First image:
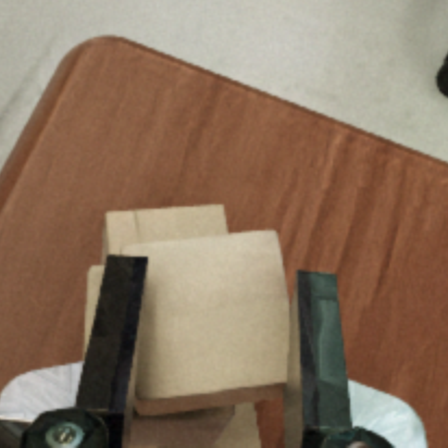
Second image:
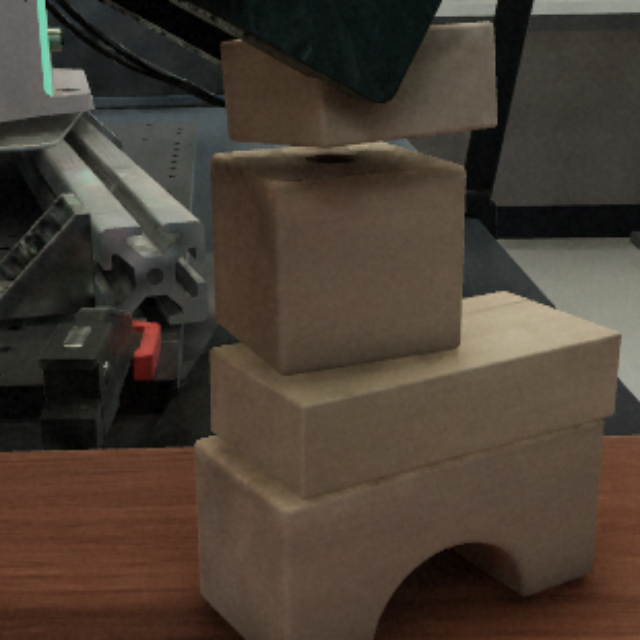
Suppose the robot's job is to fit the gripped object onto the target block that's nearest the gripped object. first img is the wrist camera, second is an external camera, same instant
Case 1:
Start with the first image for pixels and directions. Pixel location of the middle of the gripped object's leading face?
[205, 332]

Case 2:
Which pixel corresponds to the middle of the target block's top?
[160, 338]

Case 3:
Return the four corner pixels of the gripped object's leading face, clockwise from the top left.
[121, 269], [269, 252], [292, 397], [134, 419]

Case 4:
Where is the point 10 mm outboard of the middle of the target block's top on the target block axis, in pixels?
[166, 323]

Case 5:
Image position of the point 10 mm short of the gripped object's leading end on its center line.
[207, 317]

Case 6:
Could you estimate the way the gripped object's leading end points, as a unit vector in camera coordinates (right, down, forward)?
[-0.11, 0.46, 0.88]

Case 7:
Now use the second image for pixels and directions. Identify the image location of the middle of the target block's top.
[332, 158]

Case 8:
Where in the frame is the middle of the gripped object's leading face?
[356, 134]

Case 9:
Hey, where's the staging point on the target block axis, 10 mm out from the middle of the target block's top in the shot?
[332, 92]

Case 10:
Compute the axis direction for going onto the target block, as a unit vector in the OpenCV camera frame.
[0.02, 0.95, 0.31]

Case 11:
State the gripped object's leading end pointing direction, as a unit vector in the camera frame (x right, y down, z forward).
[0.07, 0.97, 0.23]

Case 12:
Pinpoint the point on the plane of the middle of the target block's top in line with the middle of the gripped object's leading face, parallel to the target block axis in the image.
[356, 166]

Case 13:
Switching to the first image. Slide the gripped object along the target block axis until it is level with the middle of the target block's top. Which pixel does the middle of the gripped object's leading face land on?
[202, 339]

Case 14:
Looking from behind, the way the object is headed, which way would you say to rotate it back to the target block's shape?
Clockwise.

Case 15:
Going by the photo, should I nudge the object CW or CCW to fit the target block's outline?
Nudge it 7° CW.

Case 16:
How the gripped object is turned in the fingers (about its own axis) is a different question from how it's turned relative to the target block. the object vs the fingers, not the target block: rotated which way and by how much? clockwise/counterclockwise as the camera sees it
counterclockwise, 12°

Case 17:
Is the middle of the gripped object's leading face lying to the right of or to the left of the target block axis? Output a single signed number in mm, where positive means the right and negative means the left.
8

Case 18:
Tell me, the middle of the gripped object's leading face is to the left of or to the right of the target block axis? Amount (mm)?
8 mm right

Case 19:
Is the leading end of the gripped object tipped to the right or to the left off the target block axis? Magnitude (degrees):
4° right

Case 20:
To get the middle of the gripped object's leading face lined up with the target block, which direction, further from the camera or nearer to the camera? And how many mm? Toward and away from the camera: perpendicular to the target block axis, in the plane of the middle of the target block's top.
3 mm nearer

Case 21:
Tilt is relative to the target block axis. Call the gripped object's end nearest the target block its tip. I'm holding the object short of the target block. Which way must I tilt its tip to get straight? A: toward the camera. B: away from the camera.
A

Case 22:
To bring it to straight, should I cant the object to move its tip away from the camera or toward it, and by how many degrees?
Tip toward the camera, 3°
